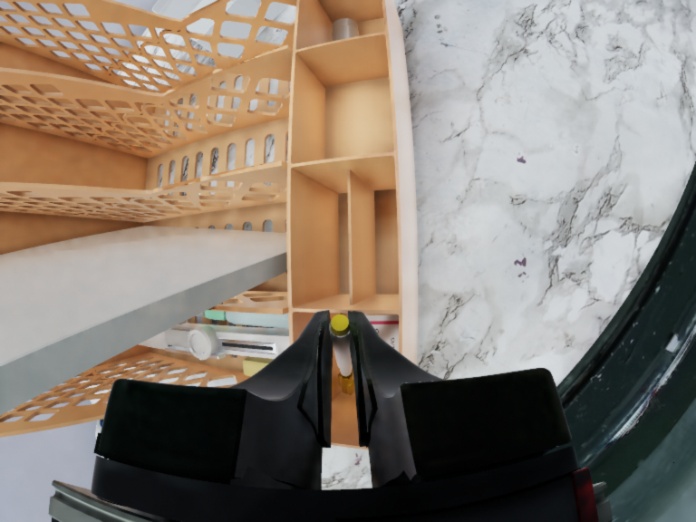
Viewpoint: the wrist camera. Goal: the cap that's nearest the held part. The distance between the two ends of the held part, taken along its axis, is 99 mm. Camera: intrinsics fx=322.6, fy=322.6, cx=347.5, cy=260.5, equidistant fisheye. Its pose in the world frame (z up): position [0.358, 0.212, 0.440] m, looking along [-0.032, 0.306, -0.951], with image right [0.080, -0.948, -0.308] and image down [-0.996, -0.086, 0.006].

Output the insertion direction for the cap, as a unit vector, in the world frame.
[-0.72, 0.13, -0.68]
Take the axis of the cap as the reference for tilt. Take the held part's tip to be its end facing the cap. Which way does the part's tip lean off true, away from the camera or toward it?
Away
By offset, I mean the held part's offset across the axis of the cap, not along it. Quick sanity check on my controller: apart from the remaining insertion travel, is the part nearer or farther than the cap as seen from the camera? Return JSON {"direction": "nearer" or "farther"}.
{"direction": "nearer"}
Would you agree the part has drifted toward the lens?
Yes
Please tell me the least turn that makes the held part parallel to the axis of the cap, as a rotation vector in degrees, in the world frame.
[-2, 13, 4]
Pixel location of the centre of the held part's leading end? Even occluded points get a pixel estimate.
[345, 371]
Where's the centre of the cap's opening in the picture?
[346, 373]
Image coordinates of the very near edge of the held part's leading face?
[346, 376]
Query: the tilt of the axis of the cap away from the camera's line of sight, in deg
25
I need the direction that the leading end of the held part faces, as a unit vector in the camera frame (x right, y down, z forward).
[0.02, 0.51, 0.86]
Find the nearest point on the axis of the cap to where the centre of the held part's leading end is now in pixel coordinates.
[345, 367]
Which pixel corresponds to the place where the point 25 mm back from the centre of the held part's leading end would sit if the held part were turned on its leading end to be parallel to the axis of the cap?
[344, 354]
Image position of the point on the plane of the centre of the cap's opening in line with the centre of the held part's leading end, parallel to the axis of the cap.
[346, 377]
